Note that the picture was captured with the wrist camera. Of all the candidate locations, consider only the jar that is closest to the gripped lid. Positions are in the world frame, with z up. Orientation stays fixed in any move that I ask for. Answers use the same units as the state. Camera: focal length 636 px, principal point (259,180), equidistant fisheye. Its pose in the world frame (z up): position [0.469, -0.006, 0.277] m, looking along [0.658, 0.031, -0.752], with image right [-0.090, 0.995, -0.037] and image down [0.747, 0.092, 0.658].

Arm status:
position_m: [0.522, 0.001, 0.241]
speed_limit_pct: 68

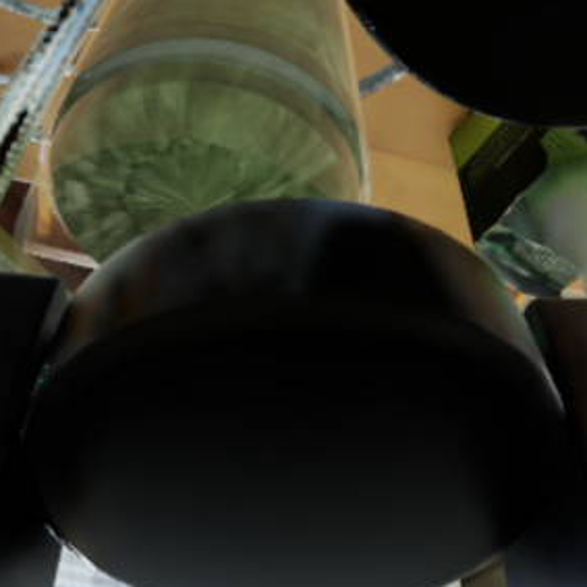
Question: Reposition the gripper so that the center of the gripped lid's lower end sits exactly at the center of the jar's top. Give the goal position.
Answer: [0.524, -0.010, 0.214]
